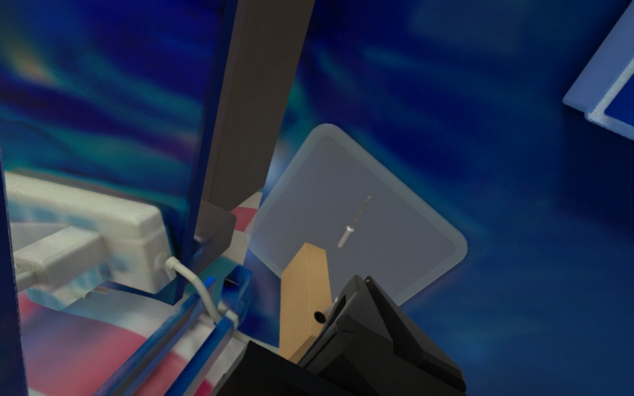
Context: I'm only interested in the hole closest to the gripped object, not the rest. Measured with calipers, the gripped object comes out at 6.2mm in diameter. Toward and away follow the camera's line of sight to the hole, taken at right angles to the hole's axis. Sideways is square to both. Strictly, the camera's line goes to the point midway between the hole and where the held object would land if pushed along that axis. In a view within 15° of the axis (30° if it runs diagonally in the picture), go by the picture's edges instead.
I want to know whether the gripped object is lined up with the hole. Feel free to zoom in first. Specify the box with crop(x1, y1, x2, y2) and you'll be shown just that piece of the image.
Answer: crop(270, 240, 370, 340)
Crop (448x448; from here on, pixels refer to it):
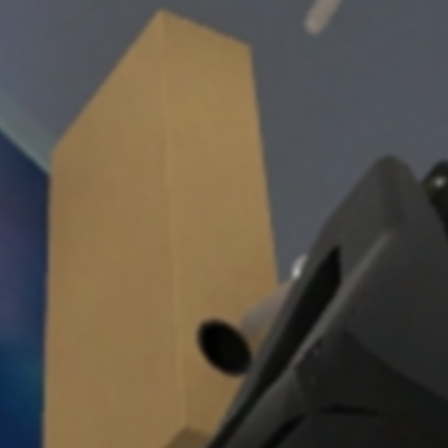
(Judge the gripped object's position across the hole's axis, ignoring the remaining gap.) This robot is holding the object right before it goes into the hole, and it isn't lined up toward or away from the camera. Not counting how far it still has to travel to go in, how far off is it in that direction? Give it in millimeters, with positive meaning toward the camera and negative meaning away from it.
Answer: -3.1 mm
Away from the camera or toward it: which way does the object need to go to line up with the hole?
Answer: toward
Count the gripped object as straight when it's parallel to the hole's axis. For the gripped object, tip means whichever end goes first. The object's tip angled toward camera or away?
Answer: away
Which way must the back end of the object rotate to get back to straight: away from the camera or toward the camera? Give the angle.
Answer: Away from the camera, 12°
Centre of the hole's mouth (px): (224,347)
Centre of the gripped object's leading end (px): (245,328)
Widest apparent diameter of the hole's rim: 55 px
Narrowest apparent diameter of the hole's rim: 36 px
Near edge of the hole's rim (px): (212,361)
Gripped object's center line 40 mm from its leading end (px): (412,203)
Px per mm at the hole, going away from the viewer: 5.0
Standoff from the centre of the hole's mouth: 2.3 mm
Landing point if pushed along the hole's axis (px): (237,338)
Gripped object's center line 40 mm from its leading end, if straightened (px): (415,144)
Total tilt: 14 degrees
